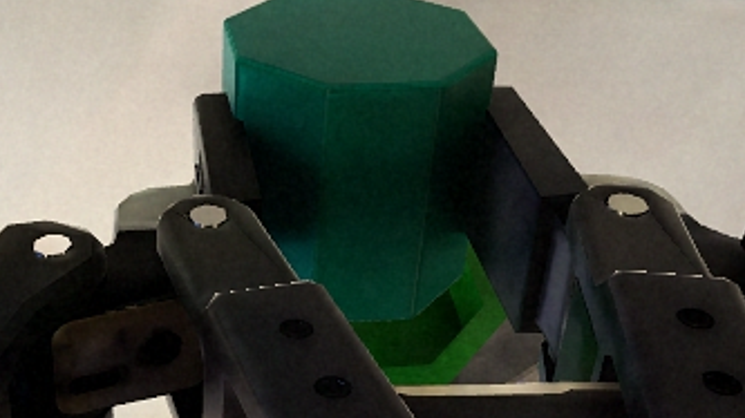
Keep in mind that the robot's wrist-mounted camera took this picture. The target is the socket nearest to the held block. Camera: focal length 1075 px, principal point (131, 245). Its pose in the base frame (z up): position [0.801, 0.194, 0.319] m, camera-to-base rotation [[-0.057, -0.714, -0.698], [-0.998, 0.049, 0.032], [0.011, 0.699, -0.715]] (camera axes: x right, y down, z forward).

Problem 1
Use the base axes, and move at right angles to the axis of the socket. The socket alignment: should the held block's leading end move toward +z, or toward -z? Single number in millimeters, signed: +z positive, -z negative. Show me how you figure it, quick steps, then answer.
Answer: Move to the right ≈ 3.4 mm, along [0.00, -0.97, 0.23]
Move away from the viewer ≈ 0.2 mm, along [0.00, -0.23, -0.97]
z: 3.4 × 0.23 + 0.2 × -0.97 = 0.6 mm
Final answer: 0.6

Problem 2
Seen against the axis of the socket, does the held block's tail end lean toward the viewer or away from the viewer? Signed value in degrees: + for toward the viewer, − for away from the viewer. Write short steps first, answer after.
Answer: If it were straight, the held block would be seen about 45° from end-on
It's seen about 57° from end-on
Its tail end leans 57 - 45 = 12° away from the viewer, so its leading end points toward the viewer
Final answer: -12

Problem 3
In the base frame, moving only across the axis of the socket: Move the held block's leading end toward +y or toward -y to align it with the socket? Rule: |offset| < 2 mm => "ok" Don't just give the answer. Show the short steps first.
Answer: Move to the right ≈ 3.4 mm, along [0.00, -0.97, 0.23]
Move away from the viewer ≈ 0.2 mm, along [0.00, -0.23, -0.97]
y: 3.4 × -0.97 + 0.2 × -0.23 = -3.3 mm
Final answer: -y

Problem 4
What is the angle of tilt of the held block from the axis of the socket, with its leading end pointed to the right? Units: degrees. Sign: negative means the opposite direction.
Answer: 1

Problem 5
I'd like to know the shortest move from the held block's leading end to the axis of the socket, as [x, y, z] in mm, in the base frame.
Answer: [0.0, -3.3, 0.6]

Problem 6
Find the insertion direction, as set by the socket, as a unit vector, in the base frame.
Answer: [-1.00, 0.00, 0.00]
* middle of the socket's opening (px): (354, 278)
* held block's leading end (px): (336, 256)
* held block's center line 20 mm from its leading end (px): (346, 151)
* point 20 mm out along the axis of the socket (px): (365, 190)
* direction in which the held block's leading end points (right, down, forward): [0.03, 0.84, 0.55]
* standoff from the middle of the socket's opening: 4.8 mm
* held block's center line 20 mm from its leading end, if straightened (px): (346, 165)
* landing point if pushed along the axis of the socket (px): (334, 276)
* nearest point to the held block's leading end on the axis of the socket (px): (357, 258)
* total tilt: 11 deg
